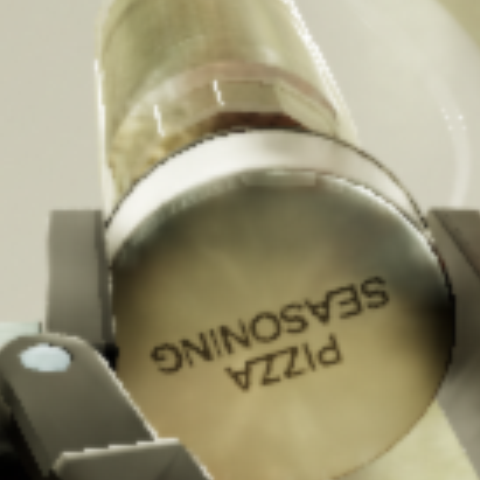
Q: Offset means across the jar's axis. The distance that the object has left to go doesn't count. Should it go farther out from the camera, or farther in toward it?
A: Farther out from the camera, 2 mm.
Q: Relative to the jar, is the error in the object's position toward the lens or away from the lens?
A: Toward the lens
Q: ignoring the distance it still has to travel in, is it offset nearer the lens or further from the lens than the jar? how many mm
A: nearer the lens, 2 mm
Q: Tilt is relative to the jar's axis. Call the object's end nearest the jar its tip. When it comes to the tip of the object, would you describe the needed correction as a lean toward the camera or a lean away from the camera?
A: Toward
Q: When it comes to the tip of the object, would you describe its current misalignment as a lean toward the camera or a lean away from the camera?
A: Away
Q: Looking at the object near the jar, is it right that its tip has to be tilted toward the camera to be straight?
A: Yes
